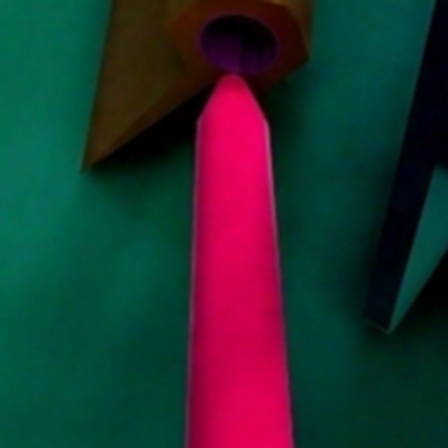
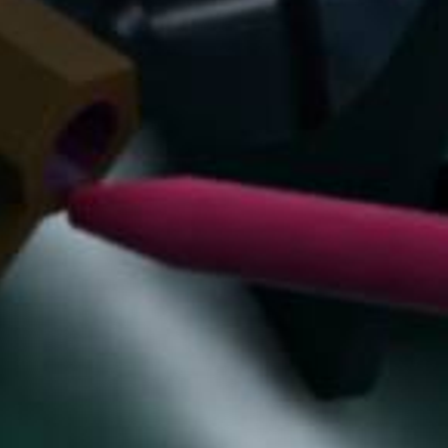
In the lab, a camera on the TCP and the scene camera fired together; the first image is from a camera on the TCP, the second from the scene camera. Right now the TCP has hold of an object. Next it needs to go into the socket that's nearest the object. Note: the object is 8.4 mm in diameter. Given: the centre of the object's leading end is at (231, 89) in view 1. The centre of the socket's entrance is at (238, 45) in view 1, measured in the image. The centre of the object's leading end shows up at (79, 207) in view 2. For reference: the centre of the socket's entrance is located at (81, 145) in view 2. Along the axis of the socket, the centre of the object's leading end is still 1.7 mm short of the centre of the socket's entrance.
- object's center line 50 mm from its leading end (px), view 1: (236, 330)
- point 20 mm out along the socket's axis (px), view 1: (224, 178)
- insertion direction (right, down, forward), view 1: [0.04, -0.90, 0.43]
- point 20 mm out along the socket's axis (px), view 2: (247, 258)
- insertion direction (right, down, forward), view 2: [-0.78, -0.51, 0.35]
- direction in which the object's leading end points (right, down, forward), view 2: [-0.87, -0.12, 0.48]
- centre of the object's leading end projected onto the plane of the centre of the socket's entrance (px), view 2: (65, 197)
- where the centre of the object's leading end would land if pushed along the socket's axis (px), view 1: (232, 78)
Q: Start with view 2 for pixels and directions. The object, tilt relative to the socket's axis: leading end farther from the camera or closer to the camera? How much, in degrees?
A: farther, 12.4 degrees
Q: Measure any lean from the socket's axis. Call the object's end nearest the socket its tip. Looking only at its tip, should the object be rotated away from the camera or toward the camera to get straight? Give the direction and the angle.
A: Toward the camera, 12.4°
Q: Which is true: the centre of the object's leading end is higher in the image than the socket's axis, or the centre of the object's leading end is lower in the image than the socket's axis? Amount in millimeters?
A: lower, 4.8 mm
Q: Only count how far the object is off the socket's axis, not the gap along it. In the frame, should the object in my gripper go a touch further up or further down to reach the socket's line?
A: up
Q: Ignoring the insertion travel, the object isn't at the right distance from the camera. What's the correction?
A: Bring it closer to the camera.
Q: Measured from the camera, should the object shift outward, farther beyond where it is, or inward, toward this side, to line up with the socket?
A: Inward
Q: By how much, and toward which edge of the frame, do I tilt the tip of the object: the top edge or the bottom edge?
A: 20.8° toward the top edge
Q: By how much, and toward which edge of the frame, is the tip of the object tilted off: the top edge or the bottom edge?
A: 20.8° toward the bottom edge
